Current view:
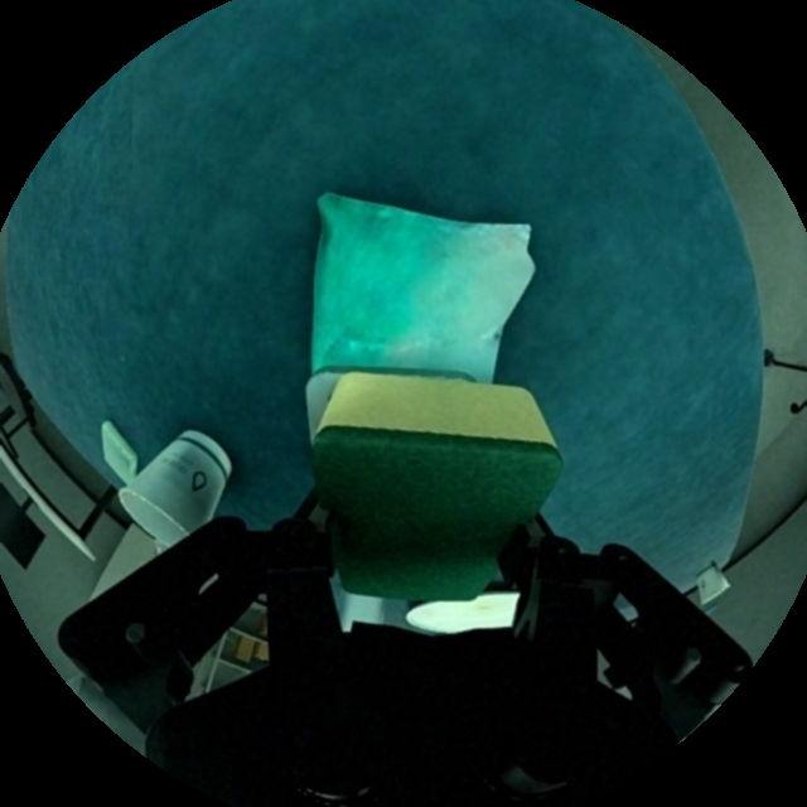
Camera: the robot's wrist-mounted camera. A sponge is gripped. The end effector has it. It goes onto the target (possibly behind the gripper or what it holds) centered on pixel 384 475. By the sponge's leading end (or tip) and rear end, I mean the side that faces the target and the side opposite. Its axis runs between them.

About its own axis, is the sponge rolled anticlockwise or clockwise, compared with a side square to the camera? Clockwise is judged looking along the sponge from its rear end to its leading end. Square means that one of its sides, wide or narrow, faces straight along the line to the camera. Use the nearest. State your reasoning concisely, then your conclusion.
Across its leading end, its midline runs from x=345, y=480 to x=498, y=492
Square to the camera, that would run from x=346, y=485 to x=499, y=488
So it's rolled about 5° clockwise
Answer: Clockwise

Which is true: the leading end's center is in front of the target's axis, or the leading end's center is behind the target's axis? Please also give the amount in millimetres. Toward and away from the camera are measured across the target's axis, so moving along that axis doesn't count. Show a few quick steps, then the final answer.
Leading end at x=423, y=488, target at x=384, y=475
Gap along the axis ≈ 9.5 mm
Pushed straight on, it lands at x=423, y=472
Its miss has a component of 7.7 px toward the viewer
Scale that way ≈ 1.5 px/mm
Offset = 7.7 / 1.5 = 5.1 mm
Answer: In front, 5.1 mm

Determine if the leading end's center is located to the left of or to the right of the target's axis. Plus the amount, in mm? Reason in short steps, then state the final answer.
Leading end at x=423, y=488, target at x=384, y=475
Gap along the axis ≈ 9.5 mm
Pushed straight on, it lands at x=423, y=472
Its miss has a component of 39.1 px to the right
Scale that way ≈ 2.26 px/mm
Offset = 39.1 / 2.26 = 17.3 mm
Answer: Right, 17.3 mm

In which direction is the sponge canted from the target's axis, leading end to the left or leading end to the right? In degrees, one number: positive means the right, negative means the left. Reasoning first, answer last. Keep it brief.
Leading end at x=423, y=488
30 mm back along its center line: x=420, y=552
If it were straight, that would be at x=419, y=552
The difference has a component of 0.9 px to the right
At about 2.83 px/mm, that's 0.9 / 2.83 = 0.3 mm
Its rear end leans asin(0.3 / 30) = 1° that way, so its leading end points to the left
Answer: -1
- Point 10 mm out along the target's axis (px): x=381, y=492
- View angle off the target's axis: 49 degrees
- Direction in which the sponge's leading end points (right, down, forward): [0.07, -0.56, 0.83]
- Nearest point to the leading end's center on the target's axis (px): x=381, y=491
